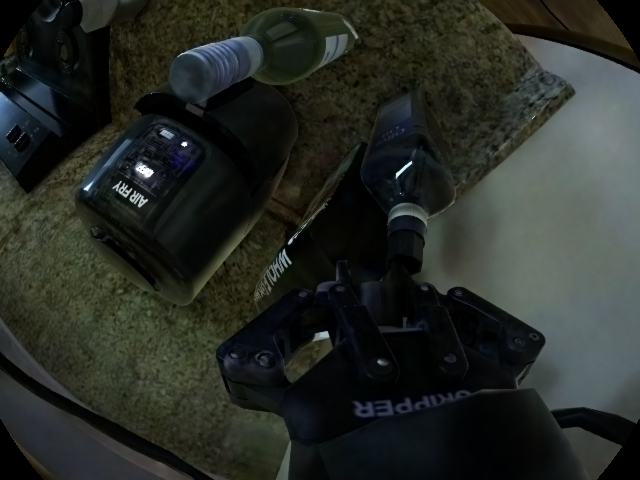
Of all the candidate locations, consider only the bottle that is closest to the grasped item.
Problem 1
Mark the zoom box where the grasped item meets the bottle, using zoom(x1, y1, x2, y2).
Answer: zoom(280, 190, 440, 350)
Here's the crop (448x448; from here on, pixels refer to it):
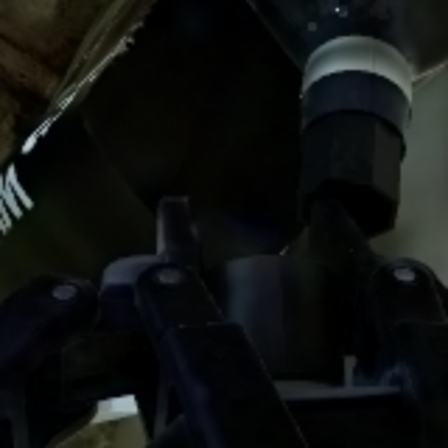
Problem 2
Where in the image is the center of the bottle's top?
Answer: (347, 212)
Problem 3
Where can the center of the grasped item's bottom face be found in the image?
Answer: (263, 286)
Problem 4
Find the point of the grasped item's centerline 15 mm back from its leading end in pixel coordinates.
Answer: (266, 351)
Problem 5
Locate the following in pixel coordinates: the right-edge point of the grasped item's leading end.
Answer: (335, 281)
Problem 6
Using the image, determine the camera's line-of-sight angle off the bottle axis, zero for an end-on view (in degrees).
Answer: 53 degrees
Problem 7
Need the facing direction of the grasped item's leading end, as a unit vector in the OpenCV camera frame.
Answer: [0.04, -0.81, 0.59]
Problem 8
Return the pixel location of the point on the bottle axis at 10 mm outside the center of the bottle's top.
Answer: (343, 245)
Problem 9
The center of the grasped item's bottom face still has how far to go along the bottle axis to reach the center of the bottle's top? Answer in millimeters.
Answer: 27.2 mm
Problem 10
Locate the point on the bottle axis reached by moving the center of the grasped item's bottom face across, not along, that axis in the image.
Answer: (336, 308)
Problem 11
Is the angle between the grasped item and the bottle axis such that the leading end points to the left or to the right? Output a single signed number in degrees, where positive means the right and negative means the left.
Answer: -13
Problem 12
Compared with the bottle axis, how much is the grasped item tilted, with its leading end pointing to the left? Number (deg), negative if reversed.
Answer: +13
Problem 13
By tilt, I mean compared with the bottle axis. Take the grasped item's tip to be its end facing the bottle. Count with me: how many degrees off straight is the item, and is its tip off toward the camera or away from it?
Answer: 7 degrees, toward the camera.
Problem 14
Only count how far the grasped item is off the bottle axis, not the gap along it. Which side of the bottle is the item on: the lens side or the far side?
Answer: the lens side
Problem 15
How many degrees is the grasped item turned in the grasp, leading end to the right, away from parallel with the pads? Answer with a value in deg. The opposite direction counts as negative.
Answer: +1
